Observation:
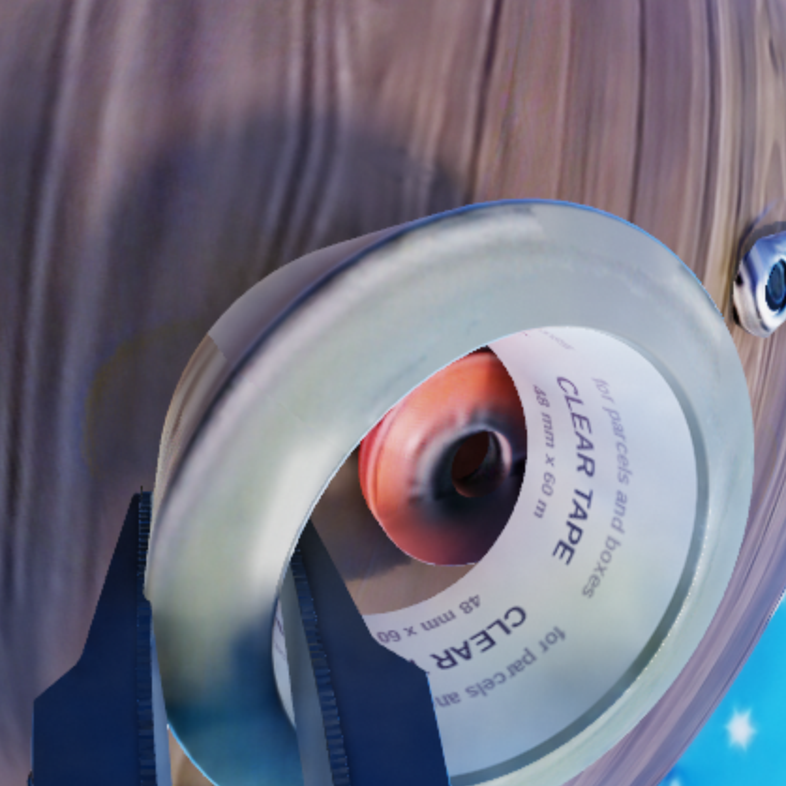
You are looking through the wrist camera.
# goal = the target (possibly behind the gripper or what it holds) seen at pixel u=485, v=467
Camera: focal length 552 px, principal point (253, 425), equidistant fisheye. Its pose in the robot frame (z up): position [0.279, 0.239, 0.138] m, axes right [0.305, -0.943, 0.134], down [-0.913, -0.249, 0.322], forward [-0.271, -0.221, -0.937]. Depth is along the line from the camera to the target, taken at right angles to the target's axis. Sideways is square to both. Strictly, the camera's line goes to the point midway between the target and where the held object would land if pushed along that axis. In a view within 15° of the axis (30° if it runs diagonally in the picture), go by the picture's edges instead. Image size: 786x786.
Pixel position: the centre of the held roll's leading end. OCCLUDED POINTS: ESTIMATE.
(393, 474)
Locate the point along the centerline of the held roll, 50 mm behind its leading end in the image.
(495, 563)
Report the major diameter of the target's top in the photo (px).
231 px
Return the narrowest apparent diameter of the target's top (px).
178 px
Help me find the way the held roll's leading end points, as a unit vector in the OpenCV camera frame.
[-0.13, -0.23, 0.97]
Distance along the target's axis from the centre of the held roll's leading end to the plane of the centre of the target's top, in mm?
8.8 mm
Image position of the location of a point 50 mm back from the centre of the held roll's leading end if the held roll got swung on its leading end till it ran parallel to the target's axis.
(491, 587)
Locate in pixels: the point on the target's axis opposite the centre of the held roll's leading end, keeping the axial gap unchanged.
(500, 479)
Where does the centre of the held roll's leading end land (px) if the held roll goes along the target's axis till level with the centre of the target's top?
(381, 461)
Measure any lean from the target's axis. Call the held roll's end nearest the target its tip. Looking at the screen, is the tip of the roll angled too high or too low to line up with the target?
Too low
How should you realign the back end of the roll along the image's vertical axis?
Tilt it down
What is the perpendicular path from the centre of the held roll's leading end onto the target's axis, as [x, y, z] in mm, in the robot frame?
[6.2, -32.6, 0.0]
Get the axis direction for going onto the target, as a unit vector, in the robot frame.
[0.00, 0.00, -1.00]
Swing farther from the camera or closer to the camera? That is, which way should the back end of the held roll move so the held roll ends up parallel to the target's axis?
Farther
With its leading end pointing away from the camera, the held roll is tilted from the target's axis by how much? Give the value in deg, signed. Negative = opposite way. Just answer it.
3.9
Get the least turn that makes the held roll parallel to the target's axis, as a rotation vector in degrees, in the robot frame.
[2, -5, 0]
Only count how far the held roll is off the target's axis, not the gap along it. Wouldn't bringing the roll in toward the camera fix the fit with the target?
No
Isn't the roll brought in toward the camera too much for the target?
Yes
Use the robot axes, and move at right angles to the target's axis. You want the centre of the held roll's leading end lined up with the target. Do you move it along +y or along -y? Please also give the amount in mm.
-y, 32.6 mm
